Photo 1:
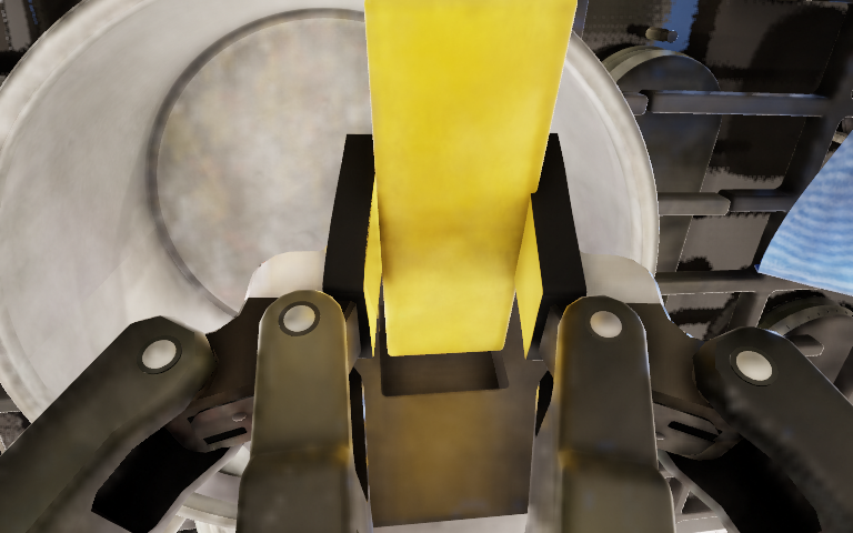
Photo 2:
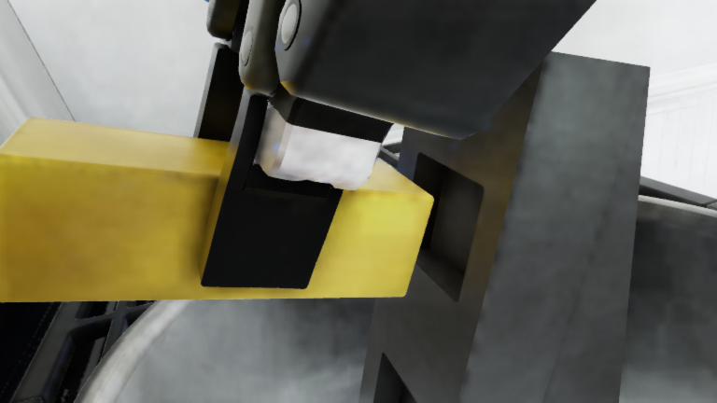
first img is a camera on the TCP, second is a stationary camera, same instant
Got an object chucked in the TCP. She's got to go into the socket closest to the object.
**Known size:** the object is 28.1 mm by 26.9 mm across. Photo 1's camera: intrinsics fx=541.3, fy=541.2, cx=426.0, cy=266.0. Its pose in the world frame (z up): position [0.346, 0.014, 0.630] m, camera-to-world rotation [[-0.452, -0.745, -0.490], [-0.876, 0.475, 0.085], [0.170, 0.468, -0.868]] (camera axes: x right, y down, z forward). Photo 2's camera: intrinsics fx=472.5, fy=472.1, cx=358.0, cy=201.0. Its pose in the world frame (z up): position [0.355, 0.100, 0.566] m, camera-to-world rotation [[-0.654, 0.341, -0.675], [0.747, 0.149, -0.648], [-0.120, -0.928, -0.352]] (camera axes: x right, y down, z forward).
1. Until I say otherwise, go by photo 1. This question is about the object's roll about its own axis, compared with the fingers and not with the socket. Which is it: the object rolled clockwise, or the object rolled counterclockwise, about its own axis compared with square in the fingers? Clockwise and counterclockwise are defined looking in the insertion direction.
Counterclockwise
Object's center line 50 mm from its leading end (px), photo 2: (194, 213)
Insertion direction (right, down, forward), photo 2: [0.92, 0.00, 0.39]
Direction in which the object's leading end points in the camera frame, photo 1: [-0.02, 0.67, 0.74]
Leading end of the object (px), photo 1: (441, 310)
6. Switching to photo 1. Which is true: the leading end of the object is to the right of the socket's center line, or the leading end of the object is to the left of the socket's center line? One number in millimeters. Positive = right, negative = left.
-0.1
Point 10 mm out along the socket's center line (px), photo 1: (441, 319)
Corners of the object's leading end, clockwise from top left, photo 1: (385, 273), (487, 269), (504, 352), (387, 358)
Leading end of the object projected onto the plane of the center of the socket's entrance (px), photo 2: (436, 224)
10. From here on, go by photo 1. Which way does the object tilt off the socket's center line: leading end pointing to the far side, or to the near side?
Far side
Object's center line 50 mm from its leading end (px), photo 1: (451, 148)
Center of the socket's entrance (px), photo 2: (436, 222)
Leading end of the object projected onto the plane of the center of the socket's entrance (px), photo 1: (439, 342)
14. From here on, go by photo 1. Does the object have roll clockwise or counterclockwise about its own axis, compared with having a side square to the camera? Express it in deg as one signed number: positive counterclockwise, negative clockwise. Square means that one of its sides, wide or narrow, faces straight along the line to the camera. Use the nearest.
8
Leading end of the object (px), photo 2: (394, 225)
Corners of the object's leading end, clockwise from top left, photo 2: (384, 160), (437, 197), (406, 299), (362, 246)
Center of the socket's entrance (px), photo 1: (439, 343)
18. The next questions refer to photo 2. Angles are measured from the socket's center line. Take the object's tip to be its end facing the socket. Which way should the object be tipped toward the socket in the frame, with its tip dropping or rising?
rising
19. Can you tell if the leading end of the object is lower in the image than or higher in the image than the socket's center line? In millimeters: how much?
Lower, 0.5 mm
